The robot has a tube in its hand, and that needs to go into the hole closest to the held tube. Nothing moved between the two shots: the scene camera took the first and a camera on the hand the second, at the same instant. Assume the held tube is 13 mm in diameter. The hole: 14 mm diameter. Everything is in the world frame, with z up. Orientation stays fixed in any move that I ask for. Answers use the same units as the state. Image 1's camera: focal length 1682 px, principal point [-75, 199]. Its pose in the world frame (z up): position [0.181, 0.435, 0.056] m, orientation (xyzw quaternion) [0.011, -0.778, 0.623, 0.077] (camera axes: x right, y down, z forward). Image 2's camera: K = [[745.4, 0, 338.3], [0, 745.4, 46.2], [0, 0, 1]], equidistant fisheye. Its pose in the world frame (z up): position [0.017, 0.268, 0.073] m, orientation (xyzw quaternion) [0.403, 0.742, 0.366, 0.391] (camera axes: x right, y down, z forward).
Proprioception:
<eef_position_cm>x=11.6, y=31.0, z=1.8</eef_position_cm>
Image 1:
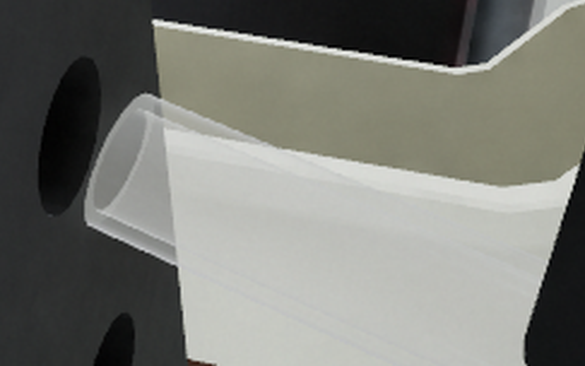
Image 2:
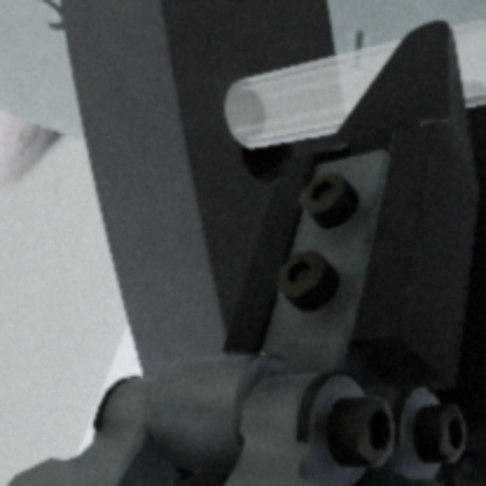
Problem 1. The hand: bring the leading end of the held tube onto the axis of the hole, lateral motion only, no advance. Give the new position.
x=12.1, y=31.8, z=2.1
